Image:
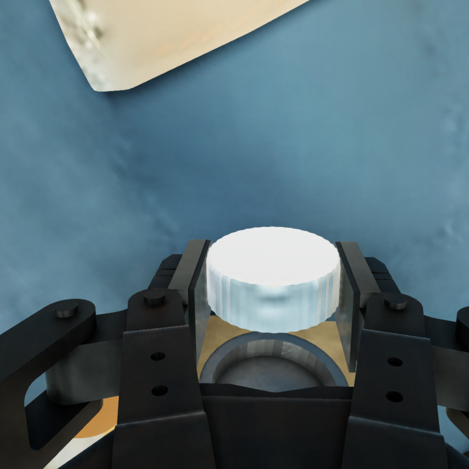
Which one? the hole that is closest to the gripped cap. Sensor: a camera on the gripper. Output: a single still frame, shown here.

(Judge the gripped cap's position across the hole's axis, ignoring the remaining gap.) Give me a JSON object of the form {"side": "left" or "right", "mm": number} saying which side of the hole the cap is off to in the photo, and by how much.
{"side": "left", "mm": 6}

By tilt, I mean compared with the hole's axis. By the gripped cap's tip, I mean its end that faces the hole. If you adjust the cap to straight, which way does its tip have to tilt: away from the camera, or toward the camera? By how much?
Away from the camera, 11 degrees

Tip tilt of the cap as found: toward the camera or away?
As found, the tip is tilted 11° toward the camera.

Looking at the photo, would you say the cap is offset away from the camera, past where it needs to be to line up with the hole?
Yes

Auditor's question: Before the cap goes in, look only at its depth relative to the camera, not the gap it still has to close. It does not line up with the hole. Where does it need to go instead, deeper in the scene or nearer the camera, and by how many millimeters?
Nearer the camera, 2 mm

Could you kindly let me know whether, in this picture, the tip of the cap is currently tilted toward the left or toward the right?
The tip is tilted toward the right.
